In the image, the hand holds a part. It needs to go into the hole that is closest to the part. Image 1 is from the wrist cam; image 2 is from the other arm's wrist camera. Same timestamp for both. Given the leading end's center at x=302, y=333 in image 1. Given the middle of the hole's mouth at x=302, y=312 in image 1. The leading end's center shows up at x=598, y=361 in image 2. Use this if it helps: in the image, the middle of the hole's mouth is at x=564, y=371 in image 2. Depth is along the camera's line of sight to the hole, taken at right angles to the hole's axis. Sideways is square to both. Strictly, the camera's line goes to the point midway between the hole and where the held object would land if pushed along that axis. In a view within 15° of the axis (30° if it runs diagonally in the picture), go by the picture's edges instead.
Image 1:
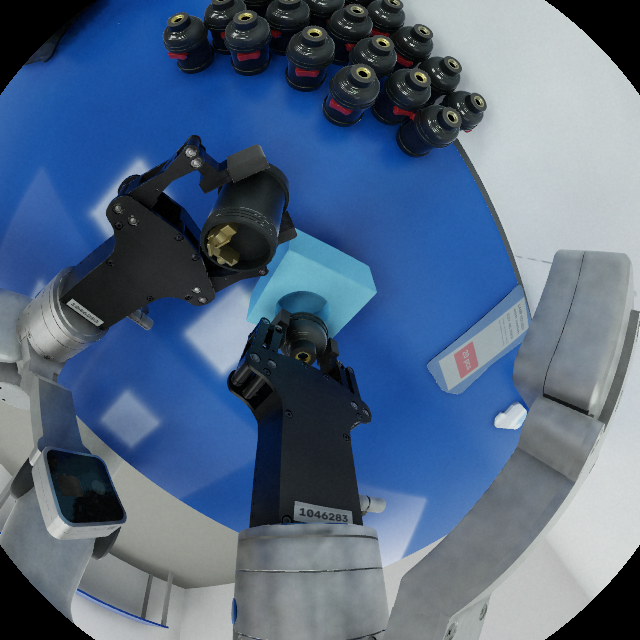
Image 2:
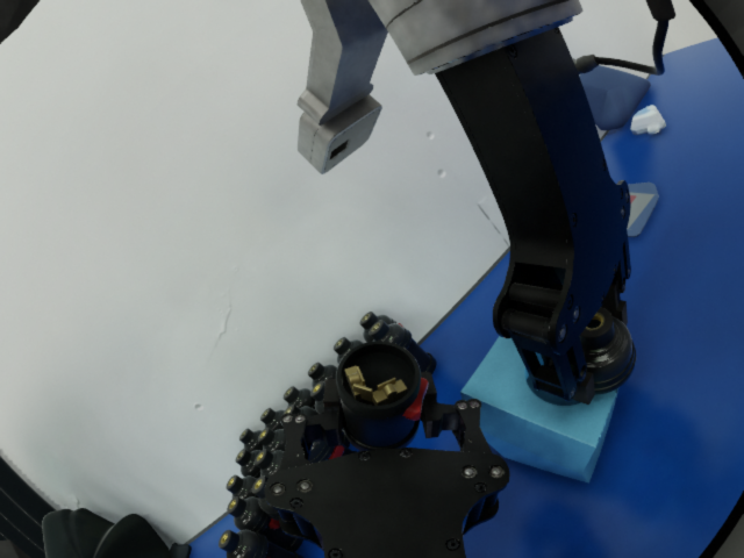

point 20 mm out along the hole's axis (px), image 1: x=302, y=332
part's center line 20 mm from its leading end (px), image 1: x=302, y=348
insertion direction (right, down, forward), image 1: [-0.05, -0.73, 0.69]
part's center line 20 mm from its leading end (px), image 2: x=595, y=336
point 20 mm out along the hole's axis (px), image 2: x=568, y=345
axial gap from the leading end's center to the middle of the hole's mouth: 5.1 mm
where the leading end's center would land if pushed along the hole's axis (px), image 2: x=596, y=367
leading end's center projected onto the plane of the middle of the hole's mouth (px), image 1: x=302, y=328

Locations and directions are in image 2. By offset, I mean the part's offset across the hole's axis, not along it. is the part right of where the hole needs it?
yes

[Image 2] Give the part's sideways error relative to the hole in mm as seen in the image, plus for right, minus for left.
+17.4 mm

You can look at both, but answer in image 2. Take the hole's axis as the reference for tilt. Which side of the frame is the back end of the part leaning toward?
Left

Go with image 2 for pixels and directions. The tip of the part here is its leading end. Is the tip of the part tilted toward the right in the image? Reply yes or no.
yes
